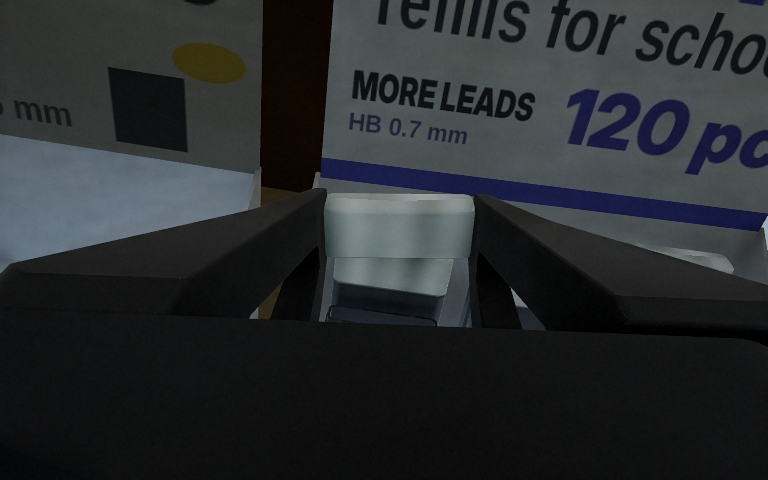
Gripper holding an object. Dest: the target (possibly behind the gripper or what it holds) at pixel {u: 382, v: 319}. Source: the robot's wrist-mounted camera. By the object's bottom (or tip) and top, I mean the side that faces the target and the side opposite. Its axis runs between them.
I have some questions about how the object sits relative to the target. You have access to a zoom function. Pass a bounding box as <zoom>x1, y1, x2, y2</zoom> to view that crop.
<zoom>180, 80, 580, 480</zoom>
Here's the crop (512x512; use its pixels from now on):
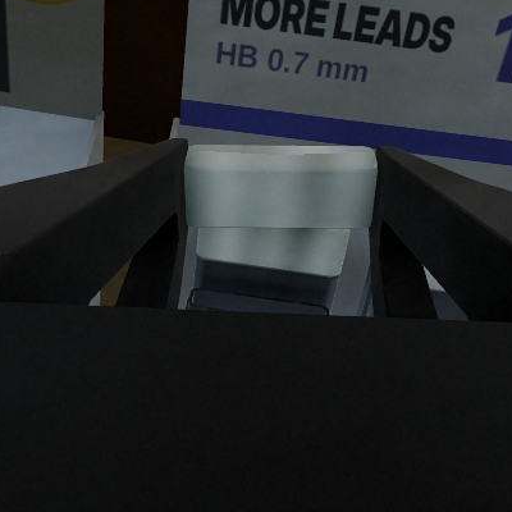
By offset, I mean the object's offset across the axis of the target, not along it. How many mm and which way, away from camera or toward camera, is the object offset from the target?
15.4 mm toward the camera.
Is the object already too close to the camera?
Yes
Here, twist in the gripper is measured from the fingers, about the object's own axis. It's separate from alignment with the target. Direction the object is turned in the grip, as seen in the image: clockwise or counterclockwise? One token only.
counterclockwise
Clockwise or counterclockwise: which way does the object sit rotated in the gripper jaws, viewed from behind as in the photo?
Counterclockwise
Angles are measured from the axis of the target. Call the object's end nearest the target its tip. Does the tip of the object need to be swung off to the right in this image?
No.
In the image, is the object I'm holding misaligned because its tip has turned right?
Yes
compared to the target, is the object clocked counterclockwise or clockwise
counterclockwise
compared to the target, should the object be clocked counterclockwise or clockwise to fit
clockwise
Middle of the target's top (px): [259, 306]
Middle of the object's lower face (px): [278, 215]
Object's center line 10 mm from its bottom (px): [280, 165]
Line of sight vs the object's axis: 56°
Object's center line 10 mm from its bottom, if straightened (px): [287, 166]
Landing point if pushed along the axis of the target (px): [253, 357]
